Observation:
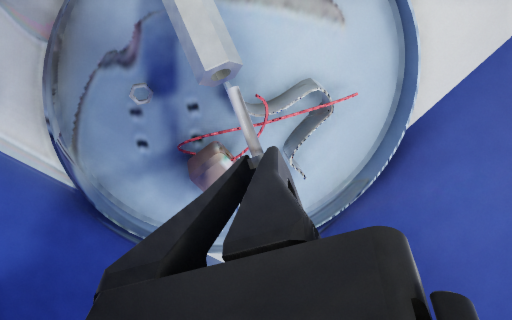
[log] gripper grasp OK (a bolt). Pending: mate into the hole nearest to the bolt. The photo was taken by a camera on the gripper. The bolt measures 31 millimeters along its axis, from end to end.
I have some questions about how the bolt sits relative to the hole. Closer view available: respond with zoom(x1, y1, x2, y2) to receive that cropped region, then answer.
zoom(170, 50, 290, 170)
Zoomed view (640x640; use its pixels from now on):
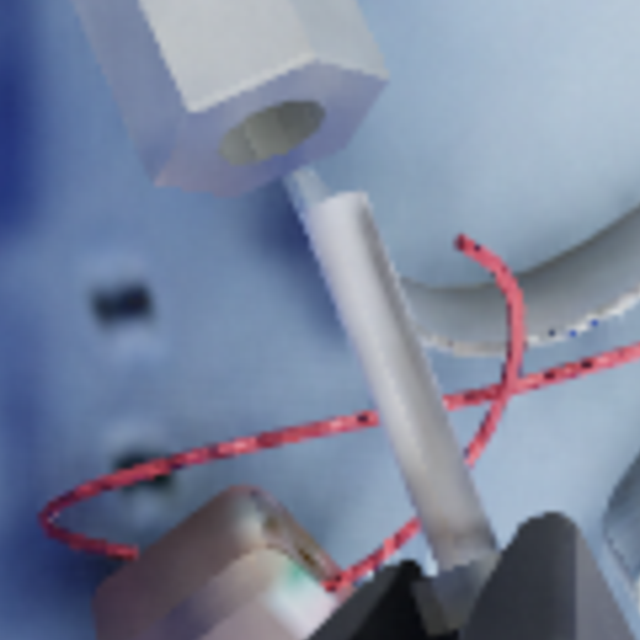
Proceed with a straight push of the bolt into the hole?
Not yet. Tilt the bolt's back end 3.3 deg right and 13.3 deg toward the camera, pivoting on its leading end. Shift the bolt 2 mm left. Then slide it straight in.
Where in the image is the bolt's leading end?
[332, 203]
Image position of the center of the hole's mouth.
[271, 132]
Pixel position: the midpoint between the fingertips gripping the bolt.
[507, 604]
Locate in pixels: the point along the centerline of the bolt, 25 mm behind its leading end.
[459, 534]
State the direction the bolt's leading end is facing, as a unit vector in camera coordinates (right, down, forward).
[-0.36, -0.93, -0.02]
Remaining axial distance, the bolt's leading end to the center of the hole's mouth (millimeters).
7 mm
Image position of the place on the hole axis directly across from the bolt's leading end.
[308, 212]
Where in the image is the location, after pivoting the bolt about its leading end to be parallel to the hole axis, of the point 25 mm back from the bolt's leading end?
[474, 517]
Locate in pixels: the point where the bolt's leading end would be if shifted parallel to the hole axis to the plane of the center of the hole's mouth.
[296, 123]
